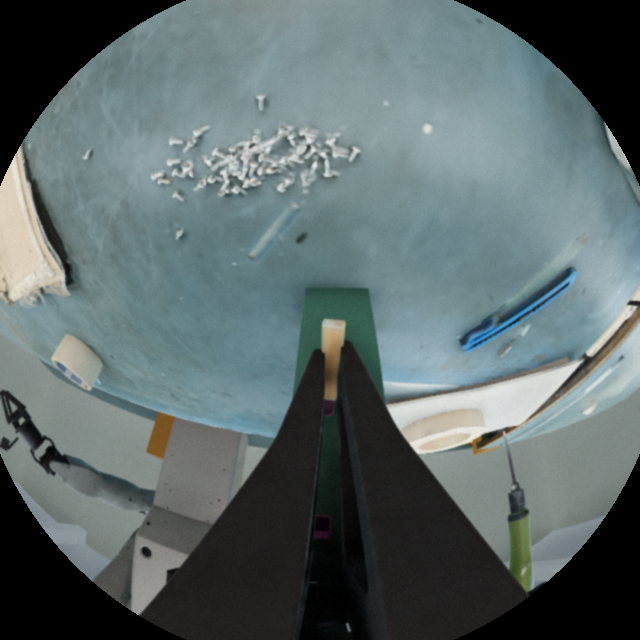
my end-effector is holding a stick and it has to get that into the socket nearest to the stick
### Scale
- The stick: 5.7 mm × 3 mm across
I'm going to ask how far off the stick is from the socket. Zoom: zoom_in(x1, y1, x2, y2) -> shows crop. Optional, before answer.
zoom_in(270, 340, 370, 440)
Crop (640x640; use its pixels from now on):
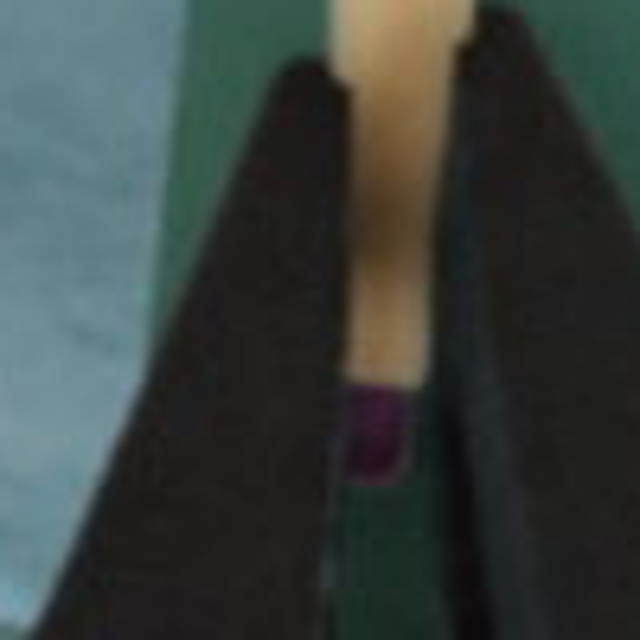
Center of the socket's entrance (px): (315, 416)
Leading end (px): (379, 366)
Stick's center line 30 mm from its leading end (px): (397, 95)
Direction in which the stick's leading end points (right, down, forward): [0.00, 0.67, 0.74]
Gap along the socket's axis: 8.6 mm
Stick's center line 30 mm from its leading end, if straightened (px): (381, 77)
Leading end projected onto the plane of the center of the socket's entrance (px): (378, 421)
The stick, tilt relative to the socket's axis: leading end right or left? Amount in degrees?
Left, 1 degree
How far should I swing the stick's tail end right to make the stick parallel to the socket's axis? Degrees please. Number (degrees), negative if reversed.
-1
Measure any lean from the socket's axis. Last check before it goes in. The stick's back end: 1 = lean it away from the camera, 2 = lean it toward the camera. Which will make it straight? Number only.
1
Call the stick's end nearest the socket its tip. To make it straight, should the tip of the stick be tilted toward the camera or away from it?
The tip should be tilted 2° toward the camera.
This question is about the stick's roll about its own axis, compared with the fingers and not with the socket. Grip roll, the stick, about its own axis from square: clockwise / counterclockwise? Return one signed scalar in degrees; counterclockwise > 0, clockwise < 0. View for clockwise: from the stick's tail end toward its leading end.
-6
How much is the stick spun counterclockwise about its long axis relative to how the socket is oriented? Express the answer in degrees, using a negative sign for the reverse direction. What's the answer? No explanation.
-6
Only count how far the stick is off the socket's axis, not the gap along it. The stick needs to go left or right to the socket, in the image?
Left
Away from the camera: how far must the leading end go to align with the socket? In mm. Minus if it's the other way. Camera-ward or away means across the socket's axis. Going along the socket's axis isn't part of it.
0.5
